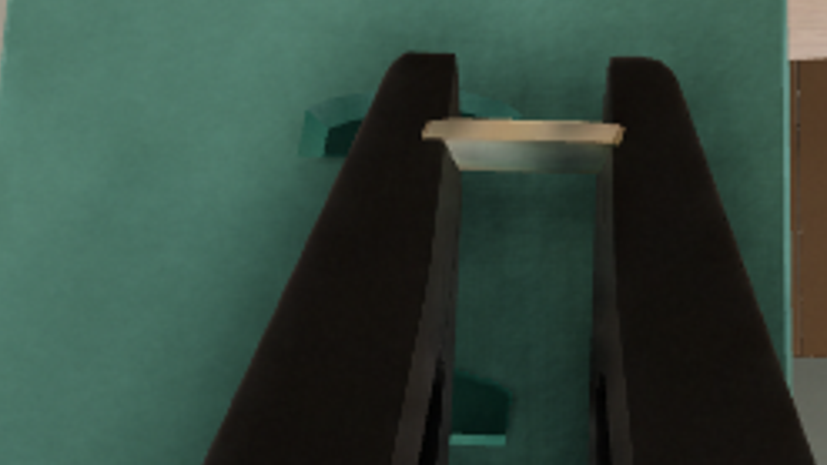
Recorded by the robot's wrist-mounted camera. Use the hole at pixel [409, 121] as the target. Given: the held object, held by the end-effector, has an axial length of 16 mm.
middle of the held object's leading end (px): (524, 162)
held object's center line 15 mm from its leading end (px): (522, 130)
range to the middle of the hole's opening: 9.4 cm
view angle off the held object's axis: 6 degrees
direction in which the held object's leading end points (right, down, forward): [0.02, 0.19, 0.98]
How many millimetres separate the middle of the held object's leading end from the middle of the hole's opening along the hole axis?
Hard to tell when looking along the axis: about 2 to 13 mm. A look from the side would help.
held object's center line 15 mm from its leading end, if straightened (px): (520, 124)
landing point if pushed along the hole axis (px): (526, 181)
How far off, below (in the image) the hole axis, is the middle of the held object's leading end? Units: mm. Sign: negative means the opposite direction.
+4.0
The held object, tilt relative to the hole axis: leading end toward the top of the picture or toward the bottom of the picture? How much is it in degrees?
up, 1 degree
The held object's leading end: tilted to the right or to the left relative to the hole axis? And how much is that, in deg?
0 degrees
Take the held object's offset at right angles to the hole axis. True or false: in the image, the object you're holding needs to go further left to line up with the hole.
True
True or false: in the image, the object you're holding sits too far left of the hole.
False
